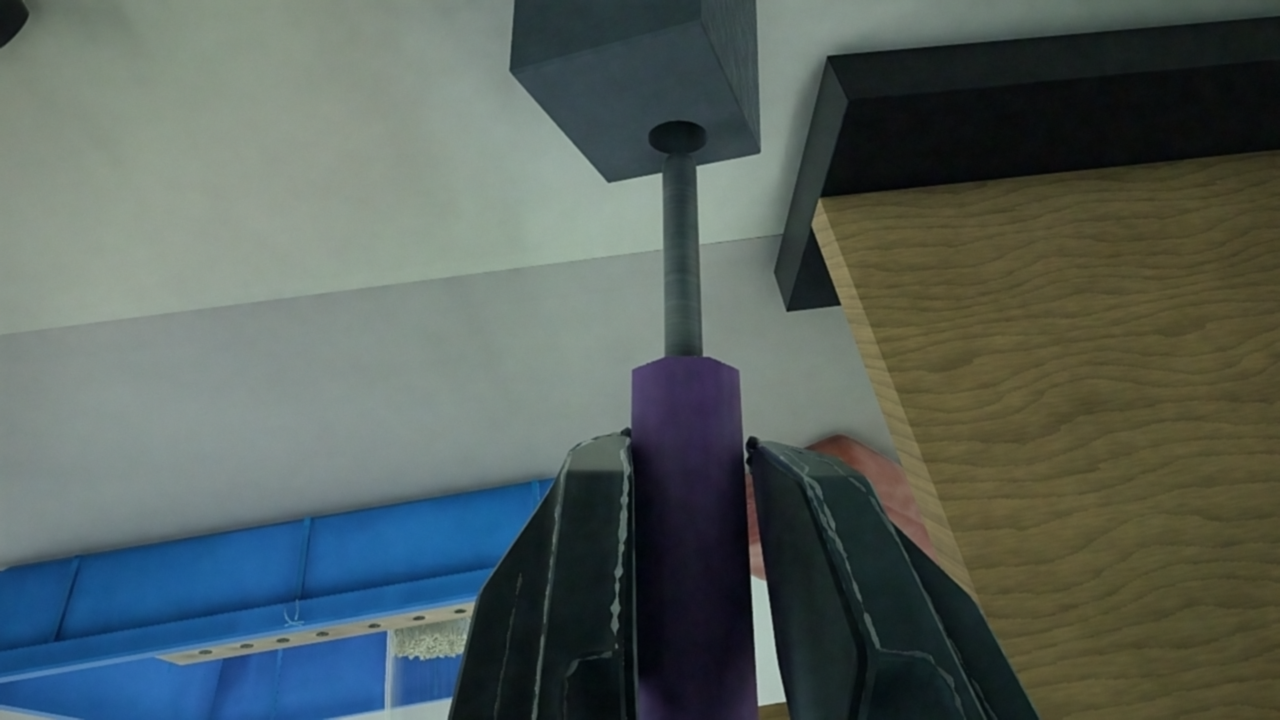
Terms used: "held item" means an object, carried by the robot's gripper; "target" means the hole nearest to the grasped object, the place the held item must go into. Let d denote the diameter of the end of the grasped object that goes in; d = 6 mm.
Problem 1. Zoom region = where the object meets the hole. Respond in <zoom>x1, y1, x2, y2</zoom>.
<zoom>530, 80, 830, 380</zoom>
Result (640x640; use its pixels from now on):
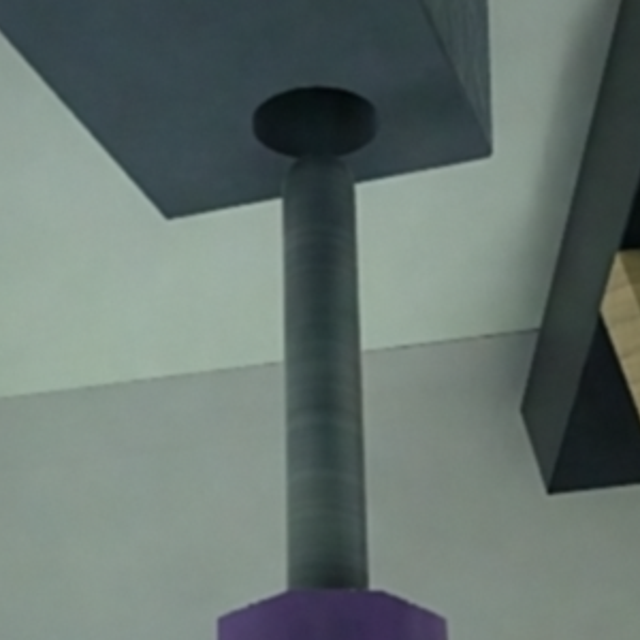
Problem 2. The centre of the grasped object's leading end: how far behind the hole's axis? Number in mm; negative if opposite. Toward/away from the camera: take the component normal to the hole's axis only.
0
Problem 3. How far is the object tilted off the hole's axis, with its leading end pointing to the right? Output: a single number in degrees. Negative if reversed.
-1
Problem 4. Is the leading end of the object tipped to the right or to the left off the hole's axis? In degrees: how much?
left, 1°
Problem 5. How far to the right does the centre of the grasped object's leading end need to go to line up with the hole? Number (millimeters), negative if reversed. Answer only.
0
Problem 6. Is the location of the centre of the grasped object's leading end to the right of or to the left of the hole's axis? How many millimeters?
0 mm
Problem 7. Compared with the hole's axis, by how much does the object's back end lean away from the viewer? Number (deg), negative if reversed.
-8
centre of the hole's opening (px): [315, 124]
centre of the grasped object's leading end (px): [317, 160]
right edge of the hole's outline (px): [381, 123]
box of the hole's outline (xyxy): [251, 86, 380, 159]
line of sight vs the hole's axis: 58°
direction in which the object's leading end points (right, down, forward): [0.00, -0.92, 0.40]
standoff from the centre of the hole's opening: 3 mm
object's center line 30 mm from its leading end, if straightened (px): [317, 505]
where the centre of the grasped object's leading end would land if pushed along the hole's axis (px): [317, 126]
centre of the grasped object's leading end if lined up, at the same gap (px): [315, 158]
